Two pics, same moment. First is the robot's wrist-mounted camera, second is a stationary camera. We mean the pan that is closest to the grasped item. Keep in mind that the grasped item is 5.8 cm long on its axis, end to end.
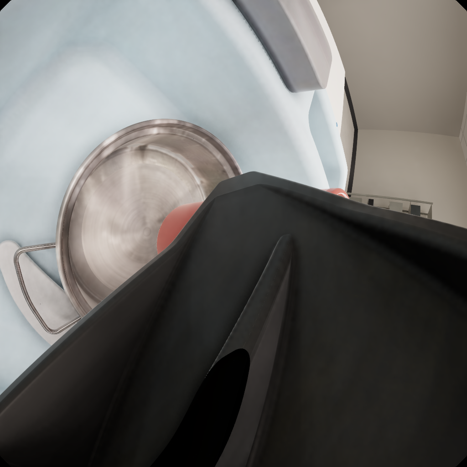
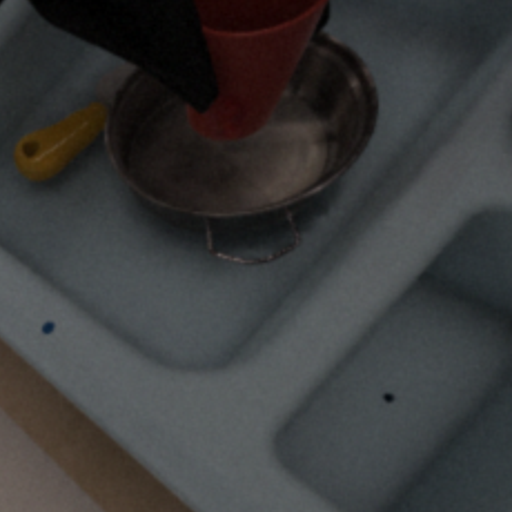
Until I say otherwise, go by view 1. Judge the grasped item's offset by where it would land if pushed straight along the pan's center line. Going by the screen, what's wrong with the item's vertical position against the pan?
It's high
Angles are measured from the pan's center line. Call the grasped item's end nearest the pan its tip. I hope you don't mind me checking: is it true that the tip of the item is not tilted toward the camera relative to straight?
Yes
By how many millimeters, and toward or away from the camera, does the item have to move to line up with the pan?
1.4 mm toward the camera.
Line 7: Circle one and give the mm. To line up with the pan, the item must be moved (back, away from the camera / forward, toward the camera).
Forward, toward the camera, 1.4 mm
